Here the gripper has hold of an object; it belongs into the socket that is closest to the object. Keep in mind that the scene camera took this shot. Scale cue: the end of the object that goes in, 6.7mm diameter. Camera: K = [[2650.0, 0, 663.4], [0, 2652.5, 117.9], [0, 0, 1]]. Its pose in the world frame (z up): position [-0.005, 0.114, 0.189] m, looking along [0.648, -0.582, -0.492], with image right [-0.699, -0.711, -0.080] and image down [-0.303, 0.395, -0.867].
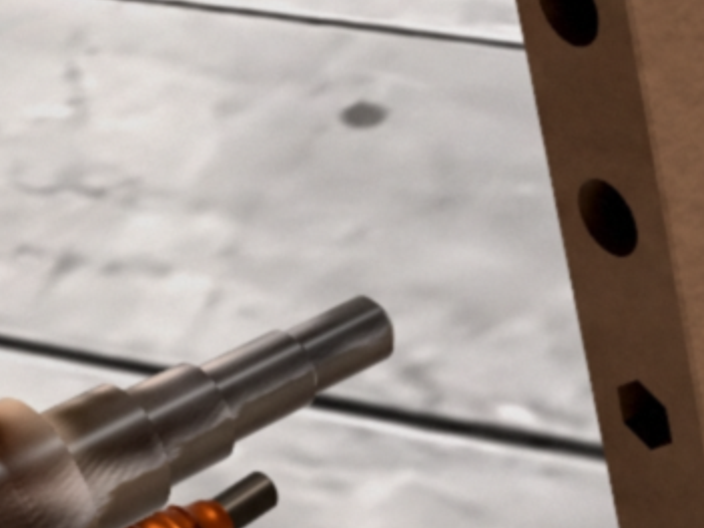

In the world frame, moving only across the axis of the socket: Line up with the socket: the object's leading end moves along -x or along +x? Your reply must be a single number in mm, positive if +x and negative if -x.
0.3

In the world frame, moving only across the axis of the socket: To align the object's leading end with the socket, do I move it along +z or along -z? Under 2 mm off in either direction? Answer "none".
-z

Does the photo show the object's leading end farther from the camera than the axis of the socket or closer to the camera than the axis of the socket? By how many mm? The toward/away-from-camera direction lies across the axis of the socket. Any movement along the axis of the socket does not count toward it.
1.8 mm closer

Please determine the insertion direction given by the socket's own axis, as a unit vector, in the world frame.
[0.00, -1.00, 0.00]

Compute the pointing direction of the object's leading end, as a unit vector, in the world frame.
[0.02, -1.00, -0.08]

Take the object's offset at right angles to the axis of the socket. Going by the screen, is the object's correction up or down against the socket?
The correction is down on the screen.

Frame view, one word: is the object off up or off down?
up

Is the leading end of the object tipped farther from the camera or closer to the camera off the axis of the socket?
Farther

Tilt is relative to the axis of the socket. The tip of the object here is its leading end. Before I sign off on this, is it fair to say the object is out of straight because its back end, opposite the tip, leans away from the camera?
No
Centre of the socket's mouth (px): [607, 217]
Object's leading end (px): [377, 324]
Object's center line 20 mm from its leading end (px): [178, 423]
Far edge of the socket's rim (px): [587, 229]
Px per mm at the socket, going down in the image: 11.3
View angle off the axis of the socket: 57°
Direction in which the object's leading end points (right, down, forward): [0.70, -0.33, 0.63]
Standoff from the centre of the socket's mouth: 26.1 mm
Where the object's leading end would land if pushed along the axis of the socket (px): [606, 194]
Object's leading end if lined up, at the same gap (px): [379, 349]
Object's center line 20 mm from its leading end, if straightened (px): [178, 438]
